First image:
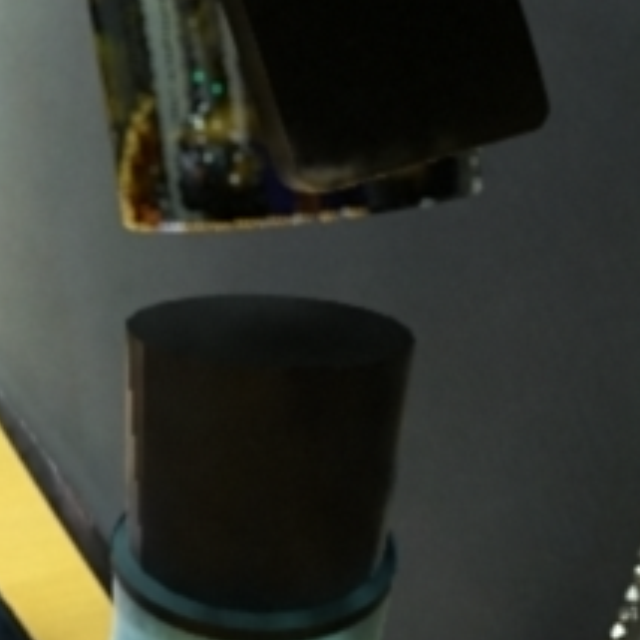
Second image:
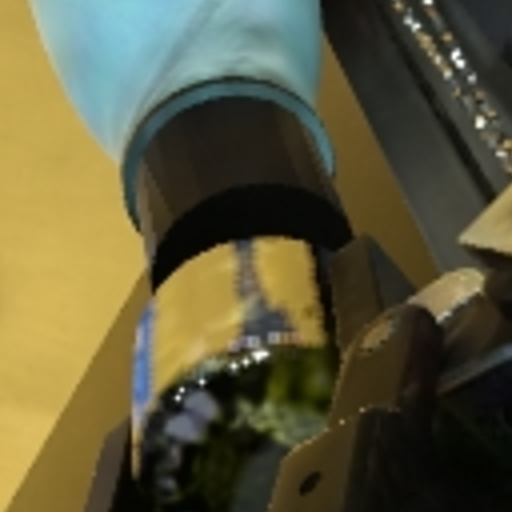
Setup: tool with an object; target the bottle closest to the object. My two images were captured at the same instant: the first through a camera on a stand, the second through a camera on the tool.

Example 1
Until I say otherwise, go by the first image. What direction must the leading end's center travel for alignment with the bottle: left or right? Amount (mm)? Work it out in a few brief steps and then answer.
Leading end at [303, 201], bottle at [270, 322]
Gap along the axis ≈ 14.1 mm
Pushed straight on, it lands at [298, 329]
Its miss has a component of 29.0 px right
Scale that way ≈ 8.75 px/mm
Offset = 29.0 / 8.75 = 3.3 mm
Answer: left, 3.3 mm
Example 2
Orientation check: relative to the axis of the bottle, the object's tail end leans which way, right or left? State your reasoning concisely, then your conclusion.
Leading end at [303, 201]
10 mm back along its center line: [292, 108]
If it were straight, that would be at [305, 108]
The difference has a component of 13.2 px left
At about 9.37 px/mm, that's 13.2 / 9.37 = 1.4 mm
Its tail end leans asin(1.4 / 10) = 8° that way, so its leading end points right
Answer: left
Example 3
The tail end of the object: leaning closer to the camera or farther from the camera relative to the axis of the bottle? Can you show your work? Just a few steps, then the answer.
If it were straight, the object would be seen about 87° from end-on
It's seen about 84° from end-on
Its tail end leans 87 - 84 = 3° closer to the camera, so its leading end points farther from the camera
Answer: closer
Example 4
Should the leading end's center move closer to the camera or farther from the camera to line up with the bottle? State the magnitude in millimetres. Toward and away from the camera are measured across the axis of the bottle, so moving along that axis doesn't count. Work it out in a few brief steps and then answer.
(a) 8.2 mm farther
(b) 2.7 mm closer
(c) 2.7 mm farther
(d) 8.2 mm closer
The first image: leading end at [303, 201], bottle at [270, 322]
The second image: leading end at [264, 351], bottle at [256, 275]
Let g be the gap along the axis, d the offset away from the first image's camera, and s the offset to the right in the first image
s ≈ 3.3 mm
In the first image it looks 13.1 mm out along the axis: 0.97 g + 0.23 d - 0.01 s = 13.1
In the second image it looks -2.0 mm across the axis (right is positive): 0.98 d + 0.2 s = -2.0
Solving: g = 14.2 mm, d = -2.7 mm
Answer: c
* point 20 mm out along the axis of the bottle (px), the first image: [274, 146]
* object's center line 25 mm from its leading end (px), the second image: [277, 450]
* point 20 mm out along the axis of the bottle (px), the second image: [278, 353]
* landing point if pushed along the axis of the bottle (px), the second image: [249, 297]
